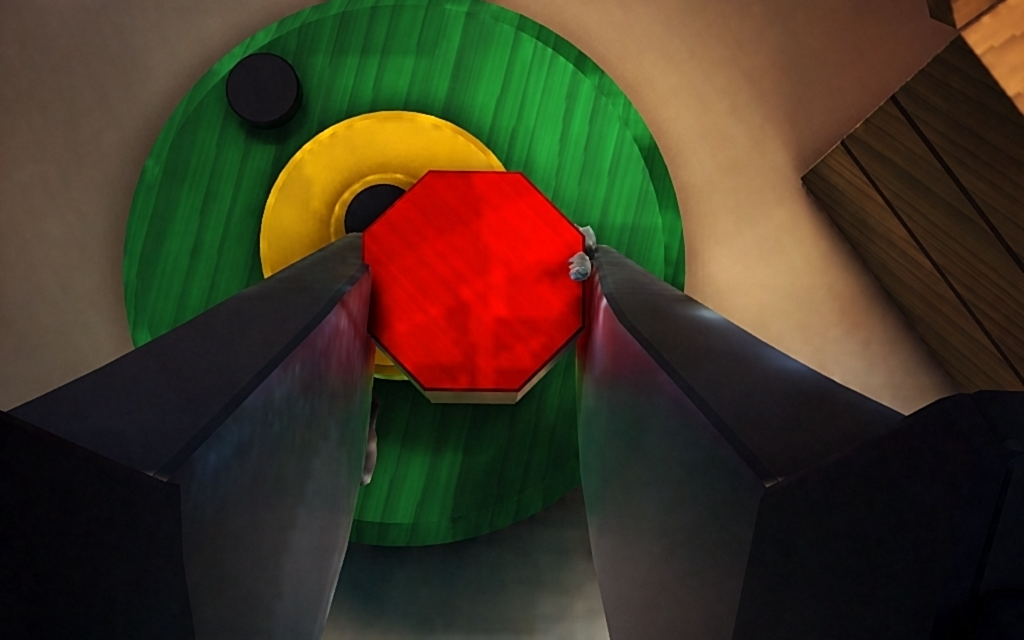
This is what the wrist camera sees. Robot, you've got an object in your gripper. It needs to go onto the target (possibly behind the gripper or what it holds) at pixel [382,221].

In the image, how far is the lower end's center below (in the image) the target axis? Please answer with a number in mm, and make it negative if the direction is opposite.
8.6
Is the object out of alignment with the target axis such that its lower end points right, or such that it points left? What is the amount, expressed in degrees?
left, 1°
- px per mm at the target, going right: 9.8
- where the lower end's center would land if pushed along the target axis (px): (474, 305)
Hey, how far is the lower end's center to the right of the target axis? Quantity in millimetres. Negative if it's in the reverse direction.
9.4
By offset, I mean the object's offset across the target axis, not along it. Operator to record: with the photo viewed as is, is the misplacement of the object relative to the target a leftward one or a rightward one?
Rightward
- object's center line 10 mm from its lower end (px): (473, 288)
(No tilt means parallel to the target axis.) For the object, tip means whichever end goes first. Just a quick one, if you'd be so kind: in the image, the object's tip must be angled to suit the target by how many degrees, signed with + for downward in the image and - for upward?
-2°
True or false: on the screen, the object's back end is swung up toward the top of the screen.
True
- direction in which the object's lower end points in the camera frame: [-0.02, 0.14, 0.99]
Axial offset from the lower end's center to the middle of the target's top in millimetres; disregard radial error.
Hard to tell from nearly end-on: roughly 0 to 5 mm. A look from the side would help.
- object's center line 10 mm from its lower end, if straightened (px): (472, 292)
